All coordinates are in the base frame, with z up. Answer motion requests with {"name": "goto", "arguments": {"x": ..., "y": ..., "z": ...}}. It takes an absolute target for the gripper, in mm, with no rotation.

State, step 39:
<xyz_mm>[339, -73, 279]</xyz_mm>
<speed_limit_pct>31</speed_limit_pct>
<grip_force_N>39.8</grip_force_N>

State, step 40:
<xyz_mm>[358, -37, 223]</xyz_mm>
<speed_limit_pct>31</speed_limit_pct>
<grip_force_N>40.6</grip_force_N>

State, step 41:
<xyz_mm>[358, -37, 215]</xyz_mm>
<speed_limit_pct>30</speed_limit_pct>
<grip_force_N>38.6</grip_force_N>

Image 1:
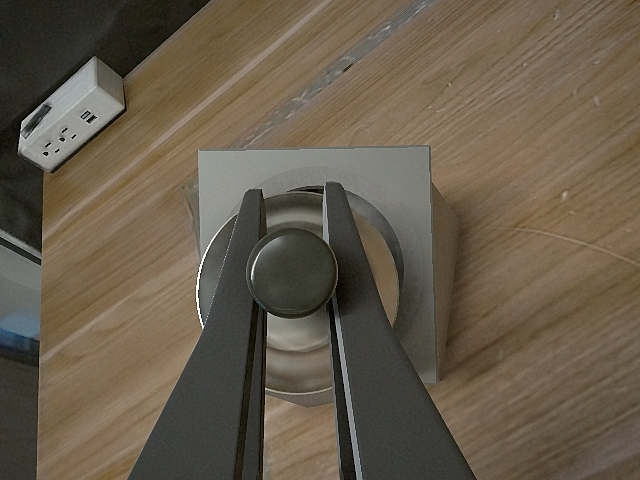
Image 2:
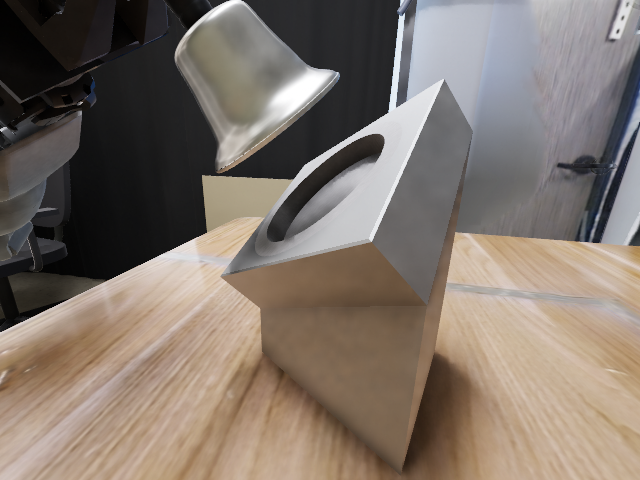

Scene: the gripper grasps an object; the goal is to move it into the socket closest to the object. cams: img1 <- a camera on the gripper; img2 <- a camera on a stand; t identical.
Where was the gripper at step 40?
[358, -37, 223]
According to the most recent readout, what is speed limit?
30%
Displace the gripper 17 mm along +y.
{"name": "goto", "arguments": {"x": 358, "y": -20, "z": 215}}
